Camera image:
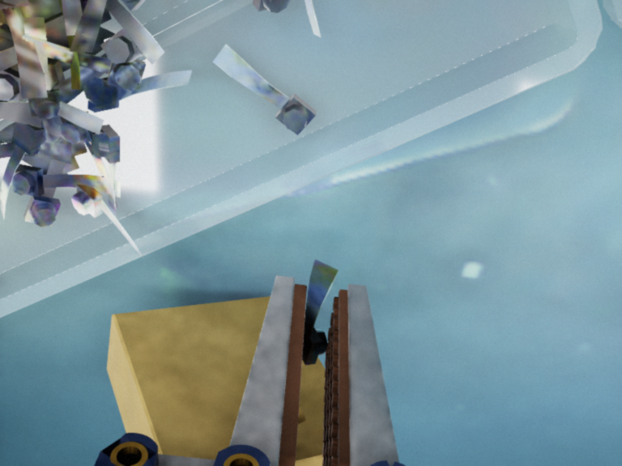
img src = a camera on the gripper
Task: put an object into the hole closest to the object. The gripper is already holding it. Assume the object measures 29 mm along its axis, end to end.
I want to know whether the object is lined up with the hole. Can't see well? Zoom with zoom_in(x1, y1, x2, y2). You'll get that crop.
zoom_in(210, 160, 500, 450)
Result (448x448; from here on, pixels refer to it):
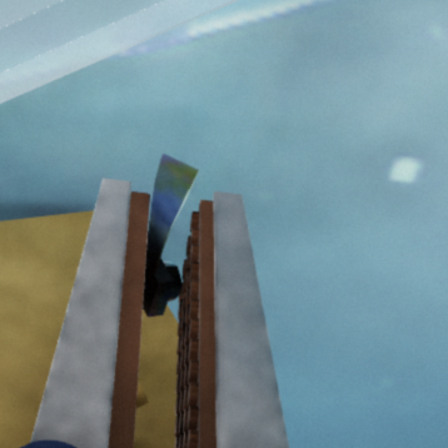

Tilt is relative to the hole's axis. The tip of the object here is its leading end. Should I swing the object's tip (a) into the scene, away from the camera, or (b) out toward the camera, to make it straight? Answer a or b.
b

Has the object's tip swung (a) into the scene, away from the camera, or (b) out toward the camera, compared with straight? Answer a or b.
a

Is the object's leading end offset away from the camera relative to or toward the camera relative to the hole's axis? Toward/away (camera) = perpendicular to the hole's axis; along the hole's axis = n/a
Away

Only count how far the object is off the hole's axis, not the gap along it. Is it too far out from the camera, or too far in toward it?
Too far out from the camera, 5 mm.
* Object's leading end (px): (153, 299)
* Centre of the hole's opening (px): (105, 384)
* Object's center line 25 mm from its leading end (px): (188, 181)
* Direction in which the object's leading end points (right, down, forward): [-0.21, 0.80, 0.56]
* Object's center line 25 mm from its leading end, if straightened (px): (188, 177)
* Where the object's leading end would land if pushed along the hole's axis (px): (132, 370)
